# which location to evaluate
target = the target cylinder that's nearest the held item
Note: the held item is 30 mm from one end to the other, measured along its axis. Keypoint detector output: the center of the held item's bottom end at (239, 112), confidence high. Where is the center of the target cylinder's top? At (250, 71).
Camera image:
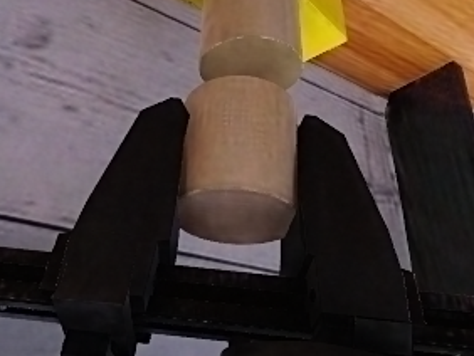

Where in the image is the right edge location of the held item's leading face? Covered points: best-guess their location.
(297, 113)
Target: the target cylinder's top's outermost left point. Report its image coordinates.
(198, 71)
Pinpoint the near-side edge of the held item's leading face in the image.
(239, 73)
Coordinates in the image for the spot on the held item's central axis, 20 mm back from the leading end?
(236, 180)
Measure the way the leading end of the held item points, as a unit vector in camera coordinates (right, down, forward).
[0.08, -0.80, 0.59]
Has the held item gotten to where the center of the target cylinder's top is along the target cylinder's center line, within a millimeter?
no
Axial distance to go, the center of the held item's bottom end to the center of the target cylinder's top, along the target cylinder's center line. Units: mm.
13.1 mm
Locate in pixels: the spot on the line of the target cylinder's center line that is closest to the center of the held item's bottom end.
(250, 112)
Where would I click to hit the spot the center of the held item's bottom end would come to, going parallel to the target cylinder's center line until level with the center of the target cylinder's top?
(240, 71)
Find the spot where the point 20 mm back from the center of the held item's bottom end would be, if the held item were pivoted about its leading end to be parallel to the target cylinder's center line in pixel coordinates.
(239, 184)
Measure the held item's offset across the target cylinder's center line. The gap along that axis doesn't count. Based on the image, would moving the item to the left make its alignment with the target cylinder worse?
Yes
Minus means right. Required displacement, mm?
-2.7 mm
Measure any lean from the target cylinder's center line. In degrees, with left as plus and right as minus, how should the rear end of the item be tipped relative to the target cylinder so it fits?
-2°
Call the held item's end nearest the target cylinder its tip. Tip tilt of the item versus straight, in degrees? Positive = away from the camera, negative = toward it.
+6°
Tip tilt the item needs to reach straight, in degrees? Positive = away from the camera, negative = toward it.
-6°
